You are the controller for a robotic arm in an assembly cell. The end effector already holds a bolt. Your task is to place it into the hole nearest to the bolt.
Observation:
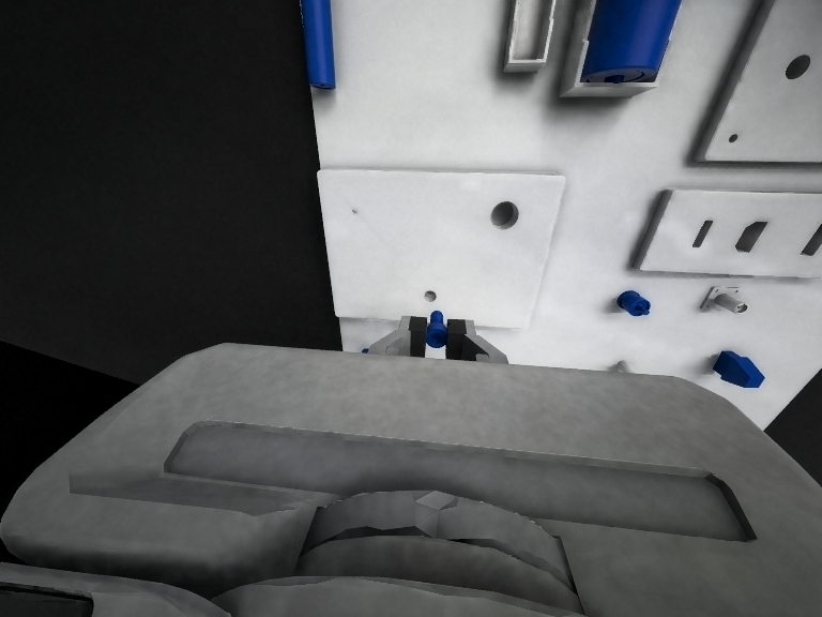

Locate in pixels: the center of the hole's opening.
[430, 296]

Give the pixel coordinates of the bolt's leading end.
[436, 316]

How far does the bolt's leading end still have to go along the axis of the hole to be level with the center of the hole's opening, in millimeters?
30 mm

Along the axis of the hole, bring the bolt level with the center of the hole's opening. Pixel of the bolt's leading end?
[437, 296]

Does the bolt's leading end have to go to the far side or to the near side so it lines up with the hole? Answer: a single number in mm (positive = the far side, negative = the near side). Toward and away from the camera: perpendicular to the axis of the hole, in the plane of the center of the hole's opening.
0

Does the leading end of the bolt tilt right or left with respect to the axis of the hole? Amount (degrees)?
0°

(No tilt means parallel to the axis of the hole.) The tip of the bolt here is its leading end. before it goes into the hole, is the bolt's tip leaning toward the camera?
no

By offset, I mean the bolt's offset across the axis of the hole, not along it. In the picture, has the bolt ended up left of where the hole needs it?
No

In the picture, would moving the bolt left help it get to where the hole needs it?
Yes
